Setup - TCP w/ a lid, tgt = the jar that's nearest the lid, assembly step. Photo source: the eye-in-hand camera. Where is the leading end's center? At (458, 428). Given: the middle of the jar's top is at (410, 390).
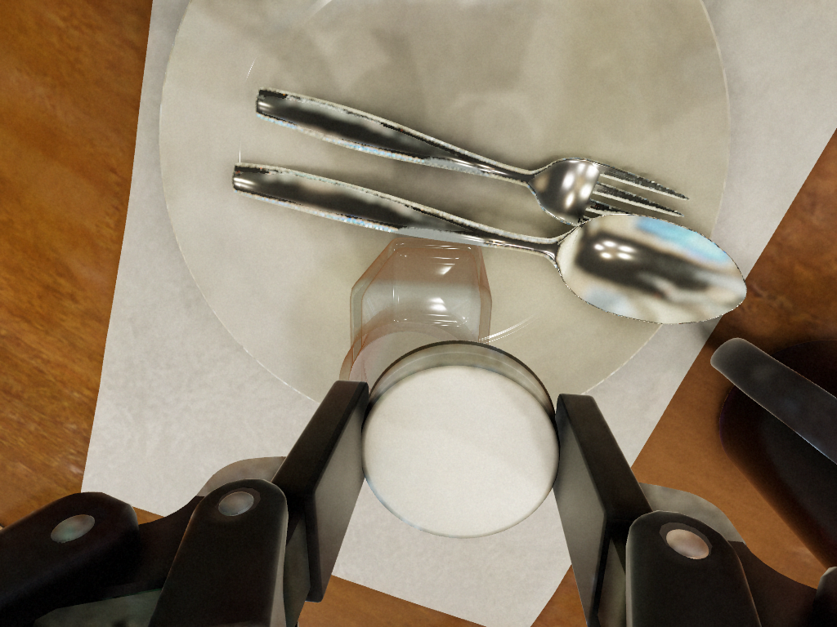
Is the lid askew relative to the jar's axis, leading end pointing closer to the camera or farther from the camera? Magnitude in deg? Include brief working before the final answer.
If it were straight, the lid would be seen about 32° from end-on
It's seen about 30° from end-on
Its tail end leans 32 - 30 = 2° closer to the camera, so its leading end points farther from the camera
Answer: farther, 2 degrees
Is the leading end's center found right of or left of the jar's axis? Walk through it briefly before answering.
Leading end at (458, 428), jar at (410, 390)
Gap along the axis ≈ 12.9 mm
Pushed straight on, it lands at (458, 401)
Its miss has a component of 49.4 px right
Scale that way ≈ 3.93 px/mm
Offset = 49.4 / 3.93 = 12.6 mm
Answer: right
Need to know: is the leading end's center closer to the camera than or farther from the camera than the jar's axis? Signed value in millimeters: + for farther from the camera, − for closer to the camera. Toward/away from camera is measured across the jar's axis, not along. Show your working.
Leading end at (458, 428), jar at (410, 390)
Gap along the axis ≈ 12.9 mm
Pushed straight on, it lands at (458, 401)
Its miss has a component of 4.4 px farther from the camera
Scale that way ≈ 3.5 px/mm
Offset = 4.4 / 3.5 = 1.3 mm
Answer: 1.3
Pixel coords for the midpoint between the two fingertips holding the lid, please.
(458, 421)
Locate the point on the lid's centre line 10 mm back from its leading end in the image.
(457, 453)
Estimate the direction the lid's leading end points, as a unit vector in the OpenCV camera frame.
[0.09, -0.29, 0.95]
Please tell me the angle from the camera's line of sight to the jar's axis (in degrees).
28 degrees
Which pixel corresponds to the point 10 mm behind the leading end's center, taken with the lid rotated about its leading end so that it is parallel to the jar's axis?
(457, 454)
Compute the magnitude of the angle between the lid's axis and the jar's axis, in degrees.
1 degree
